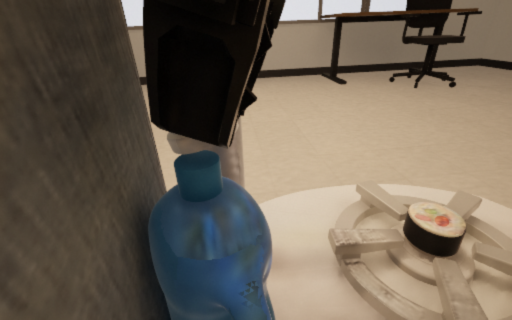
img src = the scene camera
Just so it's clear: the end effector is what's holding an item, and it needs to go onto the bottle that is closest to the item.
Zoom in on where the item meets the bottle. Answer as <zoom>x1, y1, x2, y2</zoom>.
<zoom>150, 90, 260, 200</zoom>
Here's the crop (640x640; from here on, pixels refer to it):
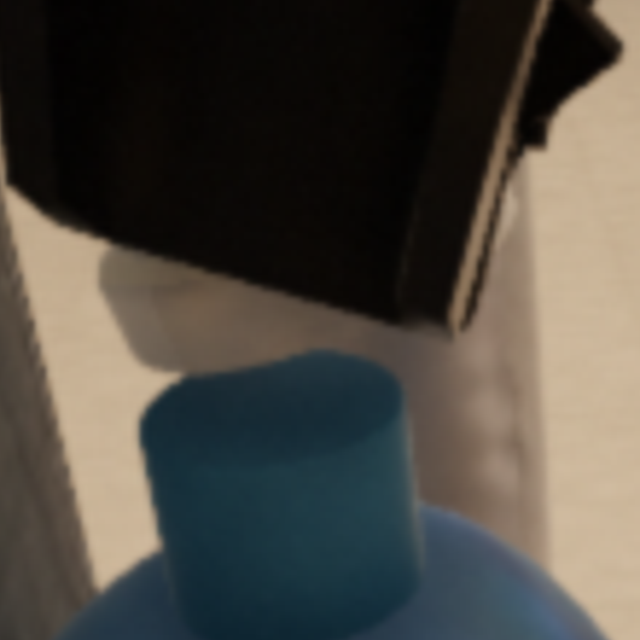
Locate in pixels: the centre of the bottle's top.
(272, 402)
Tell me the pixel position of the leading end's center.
(327, 278)
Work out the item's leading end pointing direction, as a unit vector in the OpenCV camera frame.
[0.30, 0.86, 0.42]
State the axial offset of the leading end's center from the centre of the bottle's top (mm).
3.7 mm
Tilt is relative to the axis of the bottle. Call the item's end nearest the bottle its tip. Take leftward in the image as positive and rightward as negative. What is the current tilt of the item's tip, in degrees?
-14.6°
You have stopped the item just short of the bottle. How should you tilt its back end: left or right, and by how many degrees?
Right, 14.6°
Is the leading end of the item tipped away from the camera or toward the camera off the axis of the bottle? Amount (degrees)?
toward, 5.0 deg
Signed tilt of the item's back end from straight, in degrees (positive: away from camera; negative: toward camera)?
+5.0°
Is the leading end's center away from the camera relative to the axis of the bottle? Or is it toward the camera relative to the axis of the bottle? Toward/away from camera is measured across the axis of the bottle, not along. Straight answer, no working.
away
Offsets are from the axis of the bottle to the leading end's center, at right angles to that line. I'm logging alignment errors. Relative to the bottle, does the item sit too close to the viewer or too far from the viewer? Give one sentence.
It sits too far from the viewer.
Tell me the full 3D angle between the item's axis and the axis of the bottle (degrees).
15.4 deg
